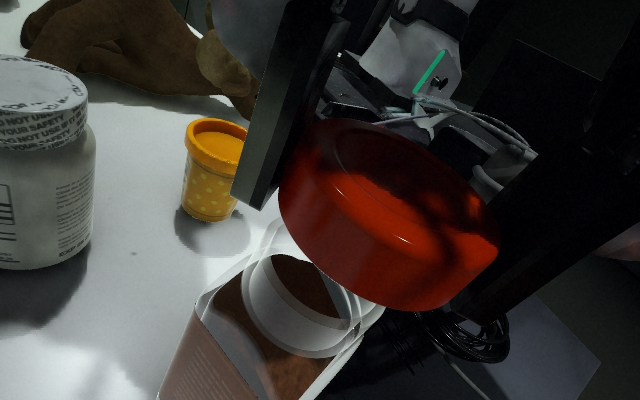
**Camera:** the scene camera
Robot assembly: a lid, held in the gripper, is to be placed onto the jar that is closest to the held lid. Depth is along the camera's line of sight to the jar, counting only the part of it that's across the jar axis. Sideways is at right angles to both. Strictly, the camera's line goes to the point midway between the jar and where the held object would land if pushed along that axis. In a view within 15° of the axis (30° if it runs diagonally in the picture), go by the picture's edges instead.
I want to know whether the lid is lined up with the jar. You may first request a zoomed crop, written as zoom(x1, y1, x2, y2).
zoom(170, 90, 480, 400)
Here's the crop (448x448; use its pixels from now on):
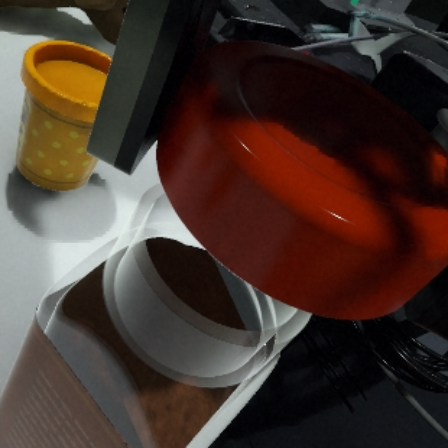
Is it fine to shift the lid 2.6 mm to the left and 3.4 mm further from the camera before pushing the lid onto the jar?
Not yet. Tilt the lid's upper end 2° to the right and 2° further from the camera, pivoting on its leading end. Then make that move, and slide it straight on.
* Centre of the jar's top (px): (228,248)
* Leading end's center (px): (291,190)
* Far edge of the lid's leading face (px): (327,140)
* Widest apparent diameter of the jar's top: 209 px
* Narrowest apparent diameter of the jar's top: 140 px
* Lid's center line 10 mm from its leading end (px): (325,142)
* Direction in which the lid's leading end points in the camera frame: [-0.39, 0.73, 0.56]
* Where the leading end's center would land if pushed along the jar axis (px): (232,267)
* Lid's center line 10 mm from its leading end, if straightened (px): (328,142)
